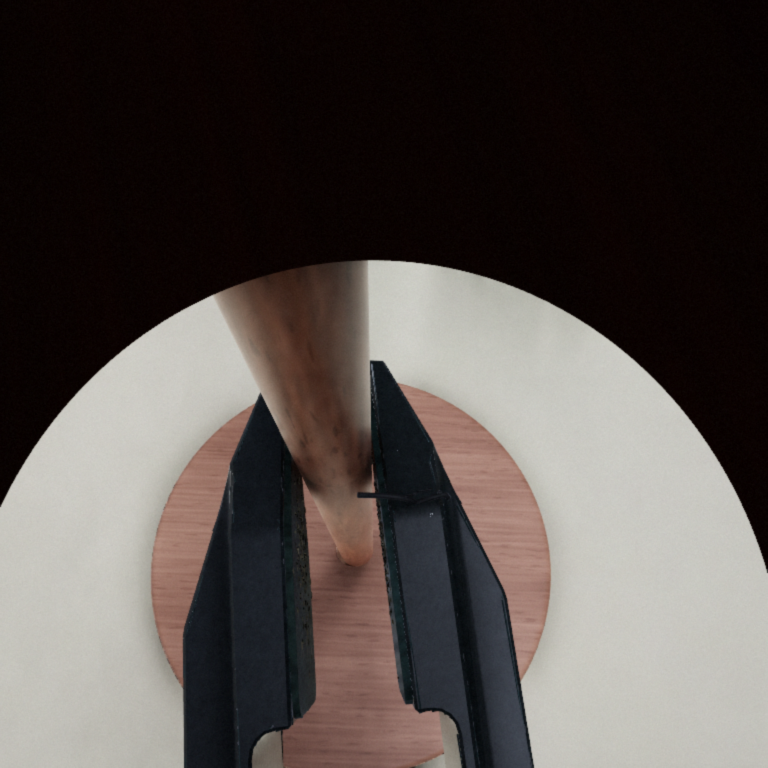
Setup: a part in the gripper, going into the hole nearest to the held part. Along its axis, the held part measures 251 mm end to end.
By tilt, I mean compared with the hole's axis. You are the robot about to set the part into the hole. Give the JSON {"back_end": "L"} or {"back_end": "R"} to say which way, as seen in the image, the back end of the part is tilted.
{"back_end": "L"}
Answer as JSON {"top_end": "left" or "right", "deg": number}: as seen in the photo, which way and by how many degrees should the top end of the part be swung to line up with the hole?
{"top_end": "right", "deg": 1.6}
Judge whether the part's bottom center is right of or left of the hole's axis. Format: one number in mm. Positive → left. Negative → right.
-1.1
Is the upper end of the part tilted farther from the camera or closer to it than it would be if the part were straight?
closer
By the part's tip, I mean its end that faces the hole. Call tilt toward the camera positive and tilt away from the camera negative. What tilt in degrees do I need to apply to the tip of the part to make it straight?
+10.2°
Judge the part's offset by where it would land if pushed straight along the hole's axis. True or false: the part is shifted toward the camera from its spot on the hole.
True
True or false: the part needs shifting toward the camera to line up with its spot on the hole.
False
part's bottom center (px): (356, 549)
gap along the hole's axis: 3.9 mm
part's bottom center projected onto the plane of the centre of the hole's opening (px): (356, 552)
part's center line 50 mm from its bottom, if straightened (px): (358, 501)
